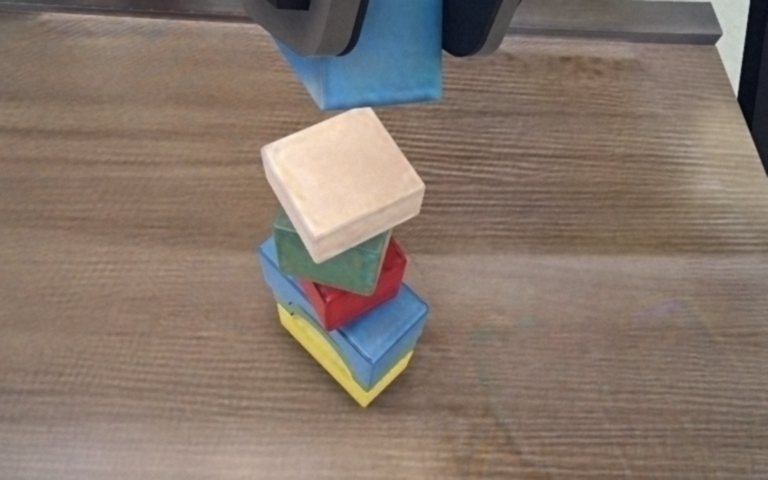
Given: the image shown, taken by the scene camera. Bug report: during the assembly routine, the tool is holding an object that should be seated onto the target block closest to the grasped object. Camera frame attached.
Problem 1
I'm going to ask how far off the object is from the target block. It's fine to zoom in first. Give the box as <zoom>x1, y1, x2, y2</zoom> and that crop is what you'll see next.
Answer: <zoom>180, 0, 540, 360</zoom>
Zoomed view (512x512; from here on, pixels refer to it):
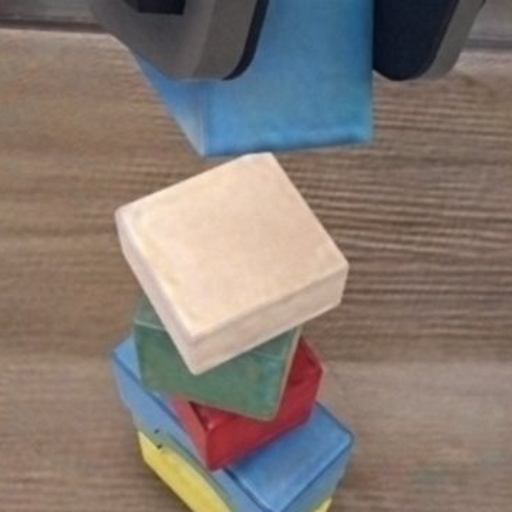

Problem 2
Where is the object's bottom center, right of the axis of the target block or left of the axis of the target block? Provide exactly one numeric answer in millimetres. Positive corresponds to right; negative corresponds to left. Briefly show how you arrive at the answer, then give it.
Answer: Bottom at (235, 71), target block at (231, 234)
Gap along the axis ≈ 36.2 mm
Pushed straight on, it lands at (231, 233)
Its miss has a component of 0.1 px left
Scale that way ≈ 5.94 px/mm
Offset = 0.1 / 5.94 = 0.0 mm
=> 0.0

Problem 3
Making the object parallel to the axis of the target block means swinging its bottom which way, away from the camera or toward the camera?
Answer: away

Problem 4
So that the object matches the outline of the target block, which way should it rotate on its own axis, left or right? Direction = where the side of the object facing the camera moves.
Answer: left

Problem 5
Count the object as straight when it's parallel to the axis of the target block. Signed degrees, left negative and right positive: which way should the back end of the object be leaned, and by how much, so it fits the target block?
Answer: -25°

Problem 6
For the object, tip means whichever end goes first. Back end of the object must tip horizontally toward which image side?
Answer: Left

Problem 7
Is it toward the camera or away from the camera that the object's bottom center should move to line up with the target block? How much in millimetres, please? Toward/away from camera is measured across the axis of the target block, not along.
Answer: 0.3 mm toward
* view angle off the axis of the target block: 35°
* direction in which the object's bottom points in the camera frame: [-0.48, 0.54, 0.69]
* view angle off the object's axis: 59°
